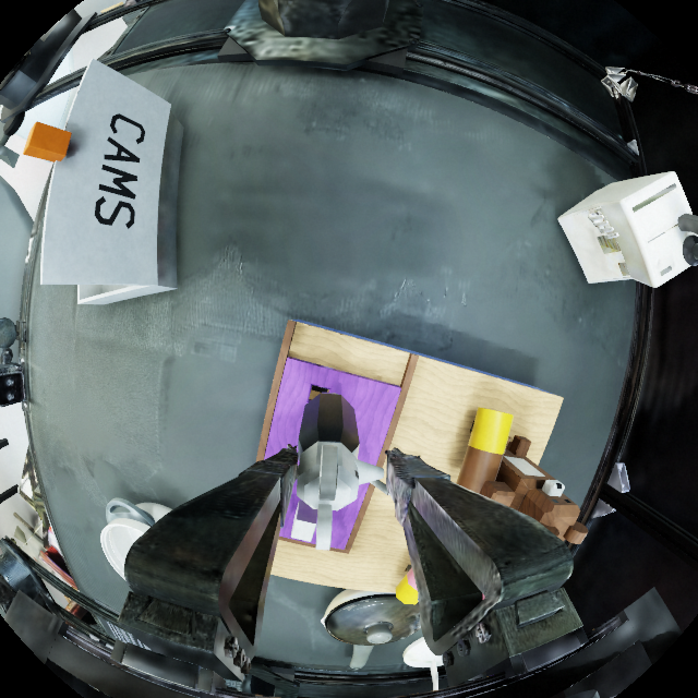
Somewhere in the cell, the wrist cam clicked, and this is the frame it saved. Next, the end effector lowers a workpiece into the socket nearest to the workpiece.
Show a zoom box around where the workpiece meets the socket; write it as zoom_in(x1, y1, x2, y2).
zoom_in(280, 350, 390, 460)
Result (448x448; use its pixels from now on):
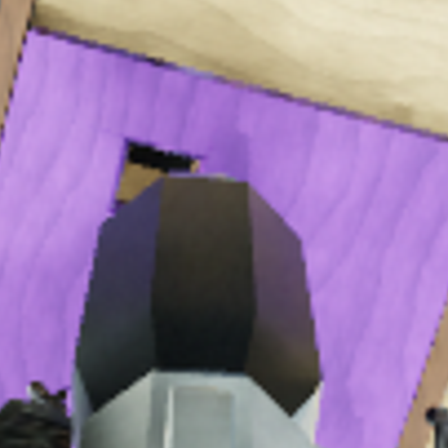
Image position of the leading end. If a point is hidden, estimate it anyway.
(200, 194)
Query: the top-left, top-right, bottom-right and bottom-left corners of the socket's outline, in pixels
(127, 139), (202, 160), (183, 231), (108, 211)
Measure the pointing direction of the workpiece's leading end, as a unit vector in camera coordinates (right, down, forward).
[-0.05, -0.25, 0.97]
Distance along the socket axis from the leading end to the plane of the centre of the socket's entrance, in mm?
Hard to tell from this far: about 0 to 9 mm. A closer look would settle it.
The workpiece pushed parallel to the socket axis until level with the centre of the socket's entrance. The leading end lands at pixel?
(200, 188)
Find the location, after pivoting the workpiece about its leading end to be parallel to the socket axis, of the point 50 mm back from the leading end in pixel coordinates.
(192, 315)
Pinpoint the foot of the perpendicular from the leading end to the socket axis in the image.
(154, 192)
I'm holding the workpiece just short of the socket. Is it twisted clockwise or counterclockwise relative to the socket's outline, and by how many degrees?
Counterclockwise, 11 degrees.
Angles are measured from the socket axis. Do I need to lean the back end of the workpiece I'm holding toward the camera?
Yes.
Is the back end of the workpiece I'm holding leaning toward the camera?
No.
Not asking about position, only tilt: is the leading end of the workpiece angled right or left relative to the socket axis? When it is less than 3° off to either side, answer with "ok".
ok
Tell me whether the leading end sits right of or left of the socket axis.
right
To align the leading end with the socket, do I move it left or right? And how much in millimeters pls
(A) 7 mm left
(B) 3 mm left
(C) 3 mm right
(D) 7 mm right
A
